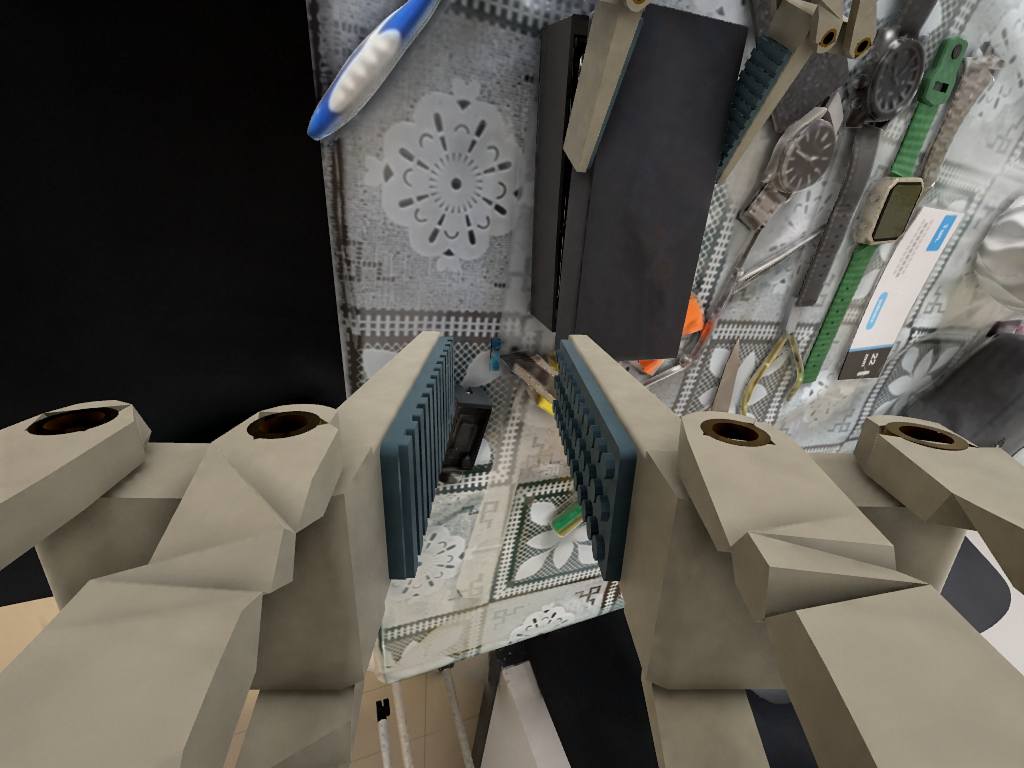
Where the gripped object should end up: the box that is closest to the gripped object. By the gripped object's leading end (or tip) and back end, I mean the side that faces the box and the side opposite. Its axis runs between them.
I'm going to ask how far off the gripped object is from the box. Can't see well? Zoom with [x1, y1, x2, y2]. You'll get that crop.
[380, 0, 870, 490]
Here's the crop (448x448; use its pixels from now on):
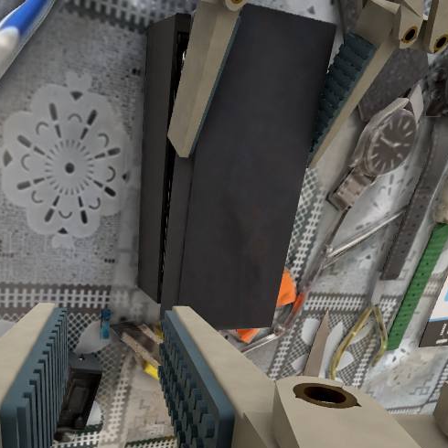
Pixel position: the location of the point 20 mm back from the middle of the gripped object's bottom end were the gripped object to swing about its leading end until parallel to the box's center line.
[247, 196]
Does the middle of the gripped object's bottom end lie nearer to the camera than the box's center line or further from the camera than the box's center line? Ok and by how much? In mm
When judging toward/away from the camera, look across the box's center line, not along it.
further, 3 mm
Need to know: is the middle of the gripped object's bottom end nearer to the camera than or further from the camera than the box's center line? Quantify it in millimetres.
further, 3 mm
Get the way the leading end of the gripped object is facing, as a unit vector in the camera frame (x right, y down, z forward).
[-0.31, -0.39, 0.87]
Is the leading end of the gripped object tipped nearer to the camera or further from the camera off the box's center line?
further
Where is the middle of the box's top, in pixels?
[211, 180]
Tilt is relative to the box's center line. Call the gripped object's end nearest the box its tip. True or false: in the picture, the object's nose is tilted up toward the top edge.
False
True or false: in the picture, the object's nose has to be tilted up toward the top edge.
True
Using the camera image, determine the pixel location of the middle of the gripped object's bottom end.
[225, 190]
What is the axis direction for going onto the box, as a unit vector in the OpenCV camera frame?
[-0.36, -0.47, 0.81]
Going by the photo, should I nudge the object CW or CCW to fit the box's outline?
Nudge it 5° CCW.
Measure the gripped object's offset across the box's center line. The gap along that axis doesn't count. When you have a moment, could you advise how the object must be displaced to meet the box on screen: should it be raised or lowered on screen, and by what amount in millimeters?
Raised, 3 mm
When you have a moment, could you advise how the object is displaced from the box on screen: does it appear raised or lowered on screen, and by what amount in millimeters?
Lowered, 3 mm
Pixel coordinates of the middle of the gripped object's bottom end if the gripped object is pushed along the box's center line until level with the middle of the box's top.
[214, 187]
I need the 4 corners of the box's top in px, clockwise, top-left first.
[173, 11], [281, 23], [237, 293], [155, 305]
